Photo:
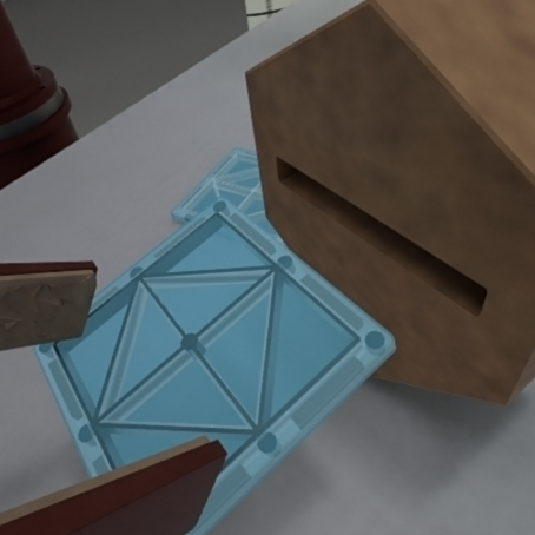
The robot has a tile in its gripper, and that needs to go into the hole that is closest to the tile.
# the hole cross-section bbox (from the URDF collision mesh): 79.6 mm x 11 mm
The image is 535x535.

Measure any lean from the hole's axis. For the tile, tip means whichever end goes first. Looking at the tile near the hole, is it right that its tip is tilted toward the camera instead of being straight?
Yes
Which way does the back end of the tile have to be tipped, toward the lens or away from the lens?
Toward the lens
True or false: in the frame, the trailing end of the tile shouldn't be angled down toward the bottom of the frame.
True
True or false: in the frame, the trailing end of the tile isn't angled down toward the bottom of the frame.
False
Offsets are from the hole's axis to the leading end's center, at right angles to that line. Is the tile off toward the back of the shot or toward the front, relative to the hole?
Toward the back
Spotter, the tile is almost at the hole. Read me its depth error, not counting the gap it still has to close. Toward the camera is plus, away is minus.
-5 mm
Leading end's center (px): [295, 258]
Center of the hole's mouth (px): [360, 223]
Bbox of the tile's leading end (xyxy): [222, 193, 396, 346]
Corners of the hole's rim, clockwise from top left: [275, 155], [488, 289], [478, 318], [278, 181]
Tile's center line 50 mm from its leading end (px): [156, 378]
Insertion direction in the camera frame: [0.81, -0.47, 0.35]
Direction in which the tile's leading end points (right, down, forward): [0.75, -0.63, 0.19]
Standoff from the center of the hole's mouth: 21 mm
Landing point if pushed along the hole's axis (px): [350, 223]
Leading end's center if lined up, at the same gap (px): [305, 259]
